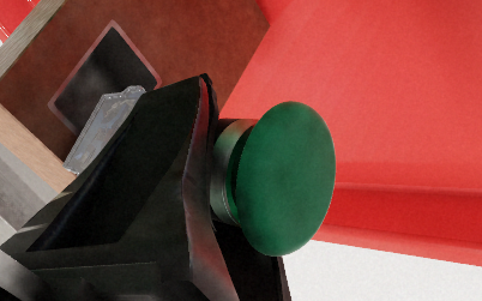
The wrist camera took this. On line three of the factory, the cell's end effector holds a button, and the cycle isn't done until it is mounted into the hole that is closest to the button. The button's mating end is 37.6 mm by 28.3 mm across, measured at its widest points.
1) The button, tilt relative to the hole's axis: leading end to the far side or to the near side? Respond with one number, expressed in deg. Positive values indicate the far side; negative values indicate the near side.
-1
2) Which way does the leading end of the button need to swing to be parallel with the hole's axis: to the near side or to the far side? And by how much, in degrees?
Far side, 1 deg
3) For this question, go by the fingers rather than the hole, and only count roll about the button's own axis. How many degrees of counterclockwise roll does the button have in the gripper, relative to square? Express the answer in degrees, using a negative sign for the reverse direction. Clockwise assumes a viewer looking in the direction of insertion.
6
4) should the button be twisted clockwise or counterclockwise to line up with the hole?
clockwise
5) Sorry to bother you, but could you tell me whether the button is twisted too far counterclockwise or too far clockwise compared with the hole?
Counterclockwise
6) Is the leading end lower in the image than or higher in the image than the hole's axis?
Lower
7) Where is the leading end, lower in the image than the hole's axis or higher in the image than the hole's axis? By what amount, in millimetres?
Lower, 21 mm
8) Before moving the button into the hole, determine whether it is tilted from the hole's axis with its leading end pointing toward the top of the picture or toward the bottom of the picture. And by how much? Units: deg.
Up, 4 deg
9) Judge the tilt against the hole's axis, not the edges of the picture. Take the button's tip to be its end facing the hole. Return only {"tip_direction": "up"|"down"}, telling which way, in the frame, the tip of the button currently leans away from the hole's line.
{"tip_direction": "up"}
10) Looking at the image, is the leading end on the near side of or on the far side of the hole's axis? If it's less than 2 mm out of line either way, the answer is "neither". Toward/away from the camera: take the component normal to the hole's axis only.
Near side
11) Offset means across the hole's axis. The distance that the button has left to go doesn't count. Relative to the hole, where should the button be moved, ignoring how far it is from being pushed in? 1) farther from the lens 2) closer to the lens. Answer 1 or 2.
1
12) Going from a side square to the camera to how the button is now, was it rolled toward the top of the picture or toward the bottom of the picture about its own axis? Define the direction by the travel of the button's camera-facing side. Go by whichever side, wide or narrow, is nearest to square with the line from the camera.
Up
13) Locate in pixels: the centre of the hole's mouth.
[109, 92]
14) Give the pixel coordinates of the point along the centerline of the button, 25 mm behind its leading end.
[156, 158]
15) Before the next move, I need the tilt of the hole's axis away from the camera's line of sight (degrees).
37 deg
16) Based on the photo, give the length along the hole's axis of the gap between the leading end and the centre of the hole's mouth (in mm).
2 mm
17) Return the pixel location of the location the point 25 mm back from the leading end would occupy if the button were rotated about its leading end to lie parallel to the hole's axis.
[155, 152]
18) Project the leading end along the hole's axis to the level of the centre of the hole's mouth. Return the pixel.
[106, 150]
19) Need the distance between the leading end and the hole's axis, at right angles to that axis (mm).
21 mm
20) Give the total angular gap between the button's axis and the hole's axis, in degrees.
4 deg
